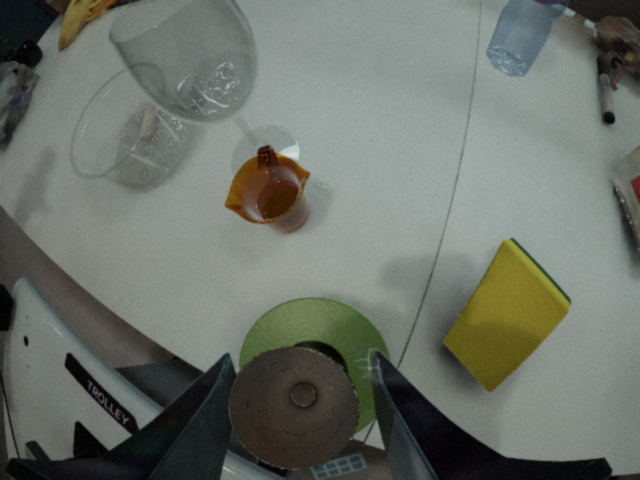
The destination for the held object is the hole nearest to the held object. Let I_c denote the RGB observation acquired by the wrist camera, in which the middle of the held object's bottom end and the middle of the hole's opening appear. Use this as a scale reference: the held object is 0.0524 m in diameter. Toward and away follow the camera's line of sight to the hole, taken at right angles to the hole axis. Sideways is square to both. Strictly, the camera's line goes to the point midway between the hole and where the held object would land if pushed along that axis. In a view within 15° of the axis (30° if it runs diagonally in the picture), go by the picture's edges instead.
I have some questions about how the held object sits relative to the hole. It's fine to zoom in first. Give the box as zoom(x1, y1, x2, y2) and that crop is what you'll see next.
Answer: zoom(150, 230, 400, 480)
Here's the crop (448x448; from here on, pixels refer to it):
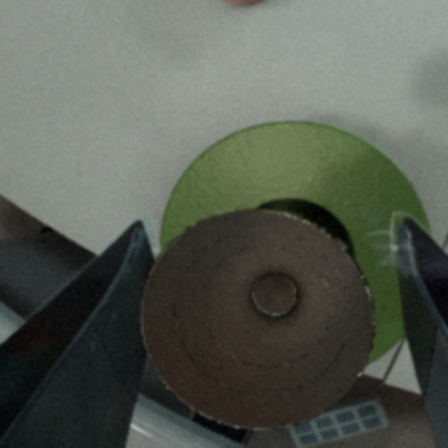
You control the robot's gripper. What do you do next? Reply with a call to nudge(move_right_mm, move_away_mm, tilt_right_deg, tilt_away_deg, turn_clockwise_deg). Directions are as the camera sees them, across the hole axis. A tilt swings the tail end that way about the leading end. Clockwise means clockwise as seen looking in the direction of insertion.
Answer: nudge(-2.9, -3.4, 1, 14, 0)
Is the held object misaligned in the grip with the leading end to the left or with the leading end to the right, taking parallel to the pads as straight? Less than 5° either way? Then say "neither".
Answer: neither
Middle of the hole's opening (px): (290, 259)
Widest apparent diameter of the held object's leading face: 128 px
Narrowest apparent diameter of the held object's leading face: 122 px
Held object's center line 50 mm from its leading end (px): (281, 285)
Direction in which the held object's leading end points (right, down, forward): [0.02, 0.39, 0.92]
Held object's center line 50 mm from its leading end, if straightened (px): (263, 315)
